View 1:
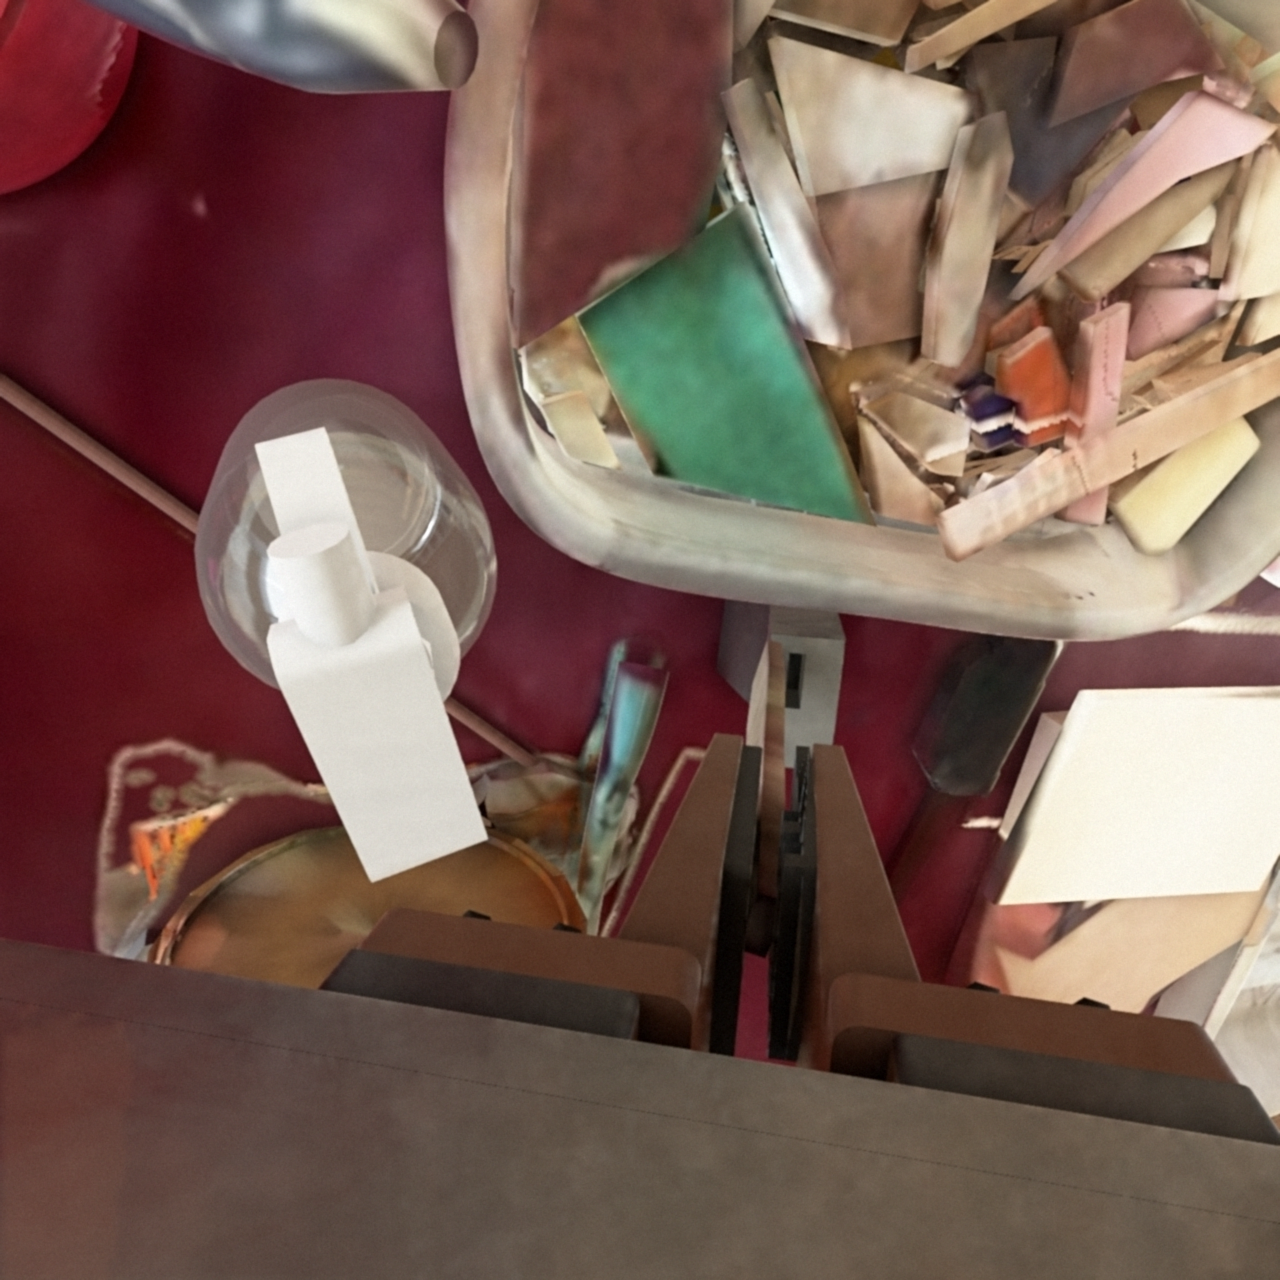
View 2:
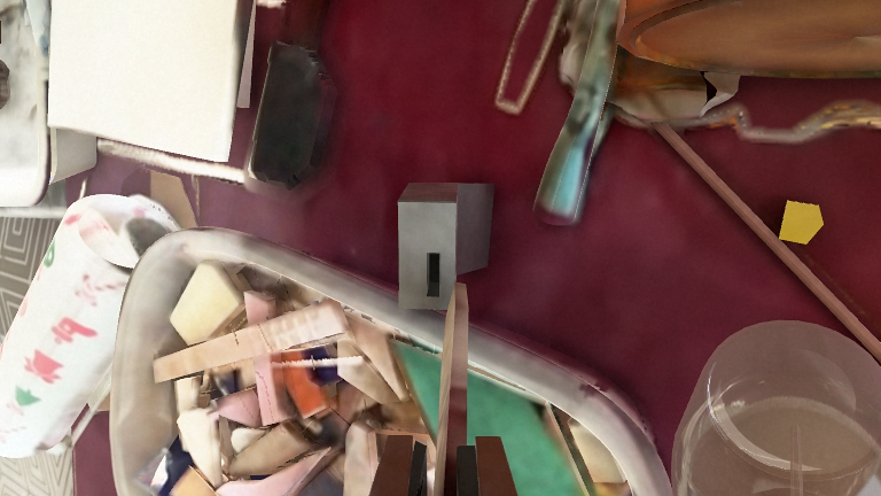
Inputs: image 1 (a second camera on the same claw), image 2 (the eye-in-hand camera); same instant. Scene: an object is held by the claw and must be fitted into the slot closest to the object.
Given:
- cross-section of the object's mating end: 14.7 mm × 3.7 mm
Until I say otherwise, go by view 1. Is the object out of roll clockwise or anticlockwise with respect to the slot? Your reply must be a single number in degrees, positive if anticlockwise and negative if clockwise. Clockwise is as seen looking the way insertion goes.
-12.6

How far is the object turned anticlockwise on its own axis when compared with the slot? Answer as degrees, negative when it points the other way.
-12.6

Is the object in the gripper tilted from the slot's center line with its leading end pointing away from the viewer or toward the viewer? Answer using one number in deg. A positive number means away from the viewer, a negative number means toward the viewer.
0.8

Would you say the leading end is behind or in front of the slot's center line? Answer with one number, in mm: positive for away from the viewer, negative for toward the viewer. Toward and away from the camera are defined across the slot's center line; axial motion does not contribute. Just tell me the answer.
-7.1

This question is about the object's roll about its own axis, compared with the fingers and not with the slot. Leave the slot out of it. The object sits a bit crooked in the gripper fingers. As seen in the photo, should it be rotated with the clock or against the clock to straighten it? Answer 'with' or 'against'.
against

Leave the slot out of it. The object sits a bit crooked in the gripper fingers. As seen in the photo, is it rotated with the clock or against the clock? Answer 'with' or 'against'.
with

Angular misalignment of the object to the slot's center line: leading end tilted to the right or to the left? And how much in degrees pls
0.1° left
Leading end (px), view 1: (767, 663)
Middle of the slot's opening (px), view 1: (794, 681)
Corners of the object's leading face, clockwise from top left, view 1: (767, 638), (781, 642), (766, 687), (752, 683)
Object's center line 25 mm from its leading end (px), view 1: (766, 694)
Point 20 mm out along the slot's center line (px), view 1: (796, 707)
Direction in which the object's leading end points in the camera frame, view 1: [0.15, -0.26, 0.95]
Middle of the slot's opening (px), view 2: (433, 275)
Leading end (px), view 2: (455, 300)
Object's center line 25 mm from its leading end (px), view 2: (454, 331)
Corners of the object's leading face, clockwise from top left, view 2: (454, 281), (465, 283), (456, 318), (445, 316)
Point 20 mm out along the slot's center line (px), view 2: (429, 295)
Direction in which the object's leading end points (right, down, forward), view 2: [0.04, -0.27, 0.96]
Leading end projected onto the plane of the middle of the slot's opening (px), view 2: (456, 293)
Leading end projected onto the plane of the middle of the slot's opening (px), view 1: (767, 655)
